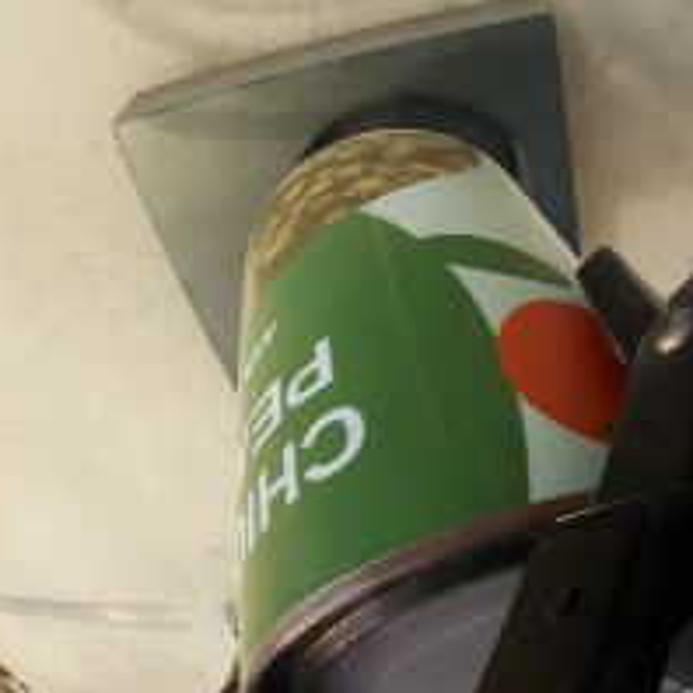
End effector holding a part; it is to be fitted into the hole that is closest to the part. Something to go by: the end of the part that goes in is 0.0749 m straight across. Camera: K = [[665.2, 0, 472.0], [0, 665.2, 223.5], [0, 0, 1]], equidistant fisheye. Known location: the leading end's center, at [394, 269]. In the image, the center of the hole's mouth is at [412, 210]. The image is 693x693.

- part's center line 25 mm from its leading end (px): [412, 324]
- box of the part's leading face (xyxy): [247, 128, 532, 383]
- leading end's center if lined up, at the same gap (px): [427, 277]
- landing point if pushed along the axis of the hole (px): [383, 202]

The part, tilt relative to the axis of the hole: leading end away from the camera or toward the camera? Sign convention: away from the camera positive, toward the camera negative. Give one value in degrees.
3

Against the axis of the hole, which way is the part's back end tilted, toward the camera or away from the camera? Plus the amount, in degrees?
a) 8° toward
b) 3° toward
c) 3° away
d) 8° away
b

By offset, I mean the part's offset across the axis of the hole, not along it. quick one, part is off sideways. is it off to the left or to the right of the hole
to the left

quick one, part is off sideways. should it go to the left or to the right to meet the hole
to the right

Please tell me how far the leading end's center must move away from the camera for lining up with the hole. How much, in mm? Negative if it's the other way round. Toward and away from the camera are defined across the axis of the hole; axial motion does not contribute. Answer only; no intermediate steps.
4.7

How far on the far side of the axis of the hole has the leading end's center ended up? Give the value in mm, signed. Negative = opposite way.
-4.7
